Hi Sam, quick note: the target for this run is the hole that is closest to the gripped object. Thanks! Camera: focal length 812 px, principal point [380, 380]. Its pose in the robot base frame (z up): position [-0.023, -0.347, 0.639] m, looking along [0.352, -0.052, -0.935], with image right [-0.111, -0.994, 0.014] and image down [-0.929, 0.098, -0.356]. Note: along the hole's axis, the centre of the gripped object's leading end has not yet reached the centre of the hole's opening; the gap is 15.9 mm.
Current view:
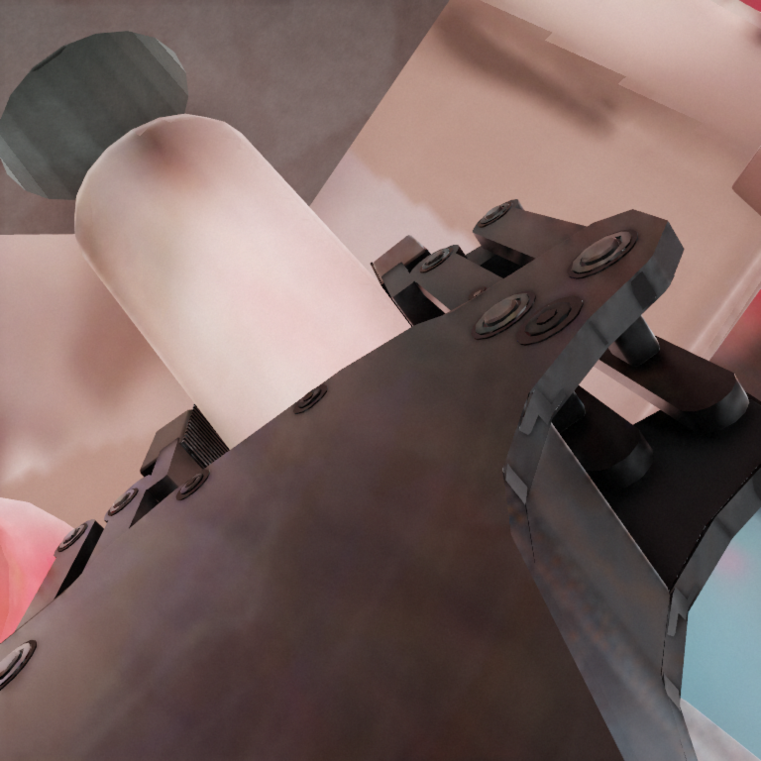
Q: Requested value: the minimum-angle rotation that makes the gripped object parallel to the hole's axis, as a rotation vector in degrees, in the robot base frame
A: [1, -2, 0]
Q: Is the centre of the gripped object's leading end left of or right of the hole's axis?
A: right
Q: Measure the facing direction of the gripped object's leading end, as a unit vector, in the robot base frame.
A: [0.84, 0.53, -0.04]
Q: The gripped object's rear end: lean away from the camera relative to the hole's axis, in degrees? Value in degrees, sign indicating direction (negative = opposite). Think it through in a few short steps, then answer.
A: If it were straight, the gripped object would be seen about 55° from end-on
It's seen about 52° from end-on
Its rear end leans 55 - 52 = 3° toward the camera, so its leading end points away from the camera
Answer: -3
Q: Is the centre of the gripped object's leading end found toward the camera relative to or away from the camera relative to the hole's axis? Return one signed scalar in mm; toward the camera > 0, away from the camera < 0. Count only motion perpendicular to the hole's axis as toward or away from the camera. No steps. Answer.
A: -6.2
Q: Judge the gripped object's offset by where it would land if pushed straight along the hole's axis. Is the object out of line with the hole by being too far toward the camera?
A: No
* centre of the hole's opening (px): [99, 122]
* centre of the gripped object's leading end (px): [158, 188]
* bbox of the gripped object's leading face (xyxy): [71, 111, 236, 257]
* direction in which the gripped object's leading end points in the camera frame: [-0.62, -0.72, 0.31]
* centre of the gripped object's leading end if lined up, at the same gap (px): [143, 175]
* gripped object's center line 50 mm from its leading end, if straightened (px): [307, 371]
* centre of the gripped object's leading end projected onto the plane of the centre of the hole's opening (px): [116, 136]
